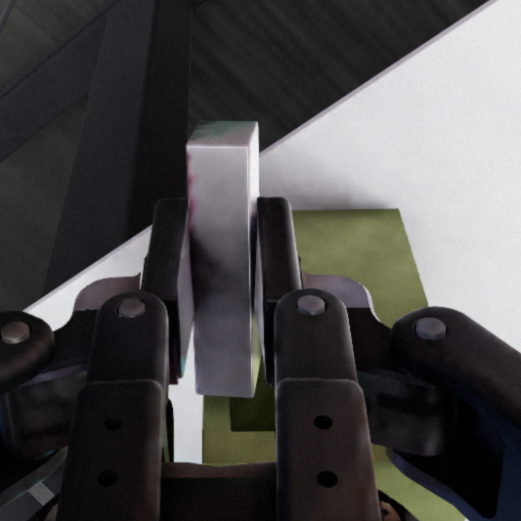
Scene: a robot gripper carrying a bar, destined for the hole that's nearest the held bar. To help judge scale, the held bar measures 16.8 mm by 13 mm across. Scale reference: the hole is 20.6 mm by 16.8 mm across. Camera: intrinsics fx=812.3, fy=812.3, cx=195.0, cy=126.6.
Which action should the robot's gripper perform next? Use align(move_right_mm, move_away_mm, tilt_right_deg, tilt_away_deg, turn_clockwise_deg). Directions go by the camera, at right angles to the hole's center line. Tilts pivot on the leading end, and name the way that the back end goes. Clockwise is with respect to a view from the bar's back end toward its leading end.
align(8.2, -0.5, 1, -15, -9)

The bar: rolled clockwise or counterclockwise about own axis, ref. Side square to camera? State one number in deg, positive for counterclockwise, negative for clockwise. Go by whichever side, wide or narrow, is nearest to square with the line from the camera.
-9

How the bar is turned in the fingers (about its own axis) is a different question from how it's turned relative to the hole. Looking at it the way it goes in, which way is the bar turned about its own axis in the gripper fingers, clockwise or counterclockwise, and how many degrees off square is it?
8° clockwise

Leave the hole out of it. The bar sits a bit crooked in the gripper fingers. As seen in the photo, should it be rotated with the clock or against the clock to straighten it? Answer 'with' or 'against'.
against
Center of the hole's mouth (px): (265,393)
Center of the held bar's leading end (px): (229,375)
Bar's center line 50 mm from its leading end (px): (223,169)
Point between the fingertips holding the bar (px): (223,237)
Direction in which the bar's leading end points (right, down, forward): [0.04, 0.95, 0.30]
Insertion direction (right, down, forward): [0.04, 0.84, 0.54]
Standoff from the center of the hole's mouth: 5 mm
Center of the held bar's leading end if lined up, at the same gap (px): (265,377)
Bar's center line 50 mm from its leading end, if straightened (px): (225,201)
